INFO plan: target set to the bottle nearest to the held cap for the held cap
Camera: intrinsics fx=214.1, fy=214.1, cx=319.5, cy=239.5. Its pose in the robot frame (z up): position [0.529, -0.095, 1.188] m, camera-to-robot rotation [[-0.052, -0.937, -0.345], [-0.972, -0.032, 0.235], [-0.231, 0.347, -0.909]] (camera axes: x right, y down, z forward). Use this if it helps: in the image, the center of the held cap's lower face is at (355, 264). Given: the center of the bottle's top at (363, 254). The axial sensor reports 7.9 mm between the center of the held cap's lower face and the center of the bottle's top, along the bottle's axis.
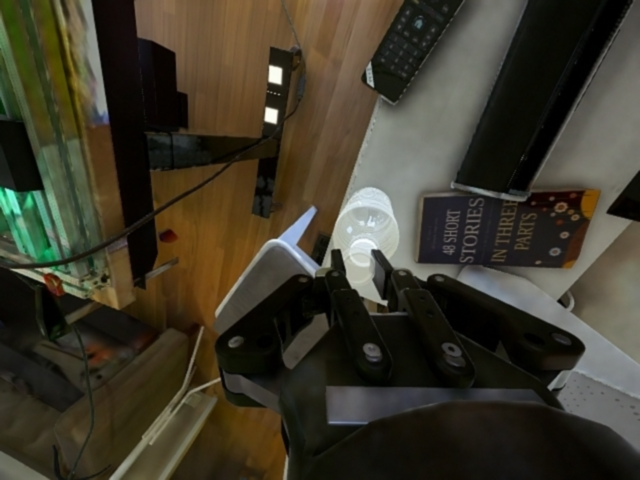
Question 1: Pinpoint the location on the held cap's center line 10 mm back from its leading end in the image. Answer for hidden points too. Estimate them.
(357, 268)
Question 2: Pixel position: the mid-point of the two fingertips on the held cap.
(354, 261)
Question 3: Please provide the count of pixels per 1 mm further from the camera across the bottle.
1.2
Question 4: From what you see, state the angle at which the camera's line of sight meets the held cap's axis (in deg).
20
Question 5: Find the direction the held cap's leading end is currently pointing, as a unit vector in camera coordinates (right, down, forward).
[-0.02, -0.18, 0.98]
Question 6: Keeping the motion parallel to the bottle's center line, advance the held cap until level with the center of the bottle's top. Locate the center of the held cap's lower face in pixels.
(356, 260)
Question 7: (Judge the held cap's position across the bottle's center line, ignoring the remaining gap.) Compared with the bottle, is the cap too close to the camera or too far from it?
Too far
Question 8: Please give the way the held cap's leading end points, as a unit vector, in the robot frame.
[-0.17, 0.26, -0.95]
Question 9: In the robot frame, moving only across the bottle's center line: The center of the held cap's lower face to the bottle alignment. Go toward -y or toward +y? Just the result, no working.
-y
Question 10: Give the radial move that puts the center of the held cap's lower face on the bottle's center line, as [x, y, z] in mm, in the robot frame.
[5.4, -5.5, 0.0]
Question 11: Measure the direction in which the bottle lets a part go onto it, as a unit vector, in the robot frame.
[0.00, 0.00, -1.00]
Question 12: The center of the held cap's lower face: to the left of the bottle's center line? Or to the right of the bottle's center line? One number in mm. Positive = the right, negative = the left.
-4.8
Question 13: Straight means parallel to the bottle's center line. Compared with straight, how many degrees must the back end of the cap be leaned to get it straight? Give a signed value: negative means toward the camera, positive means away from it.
+12°
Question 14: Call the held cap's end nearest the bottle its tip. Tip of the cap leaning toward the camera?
No
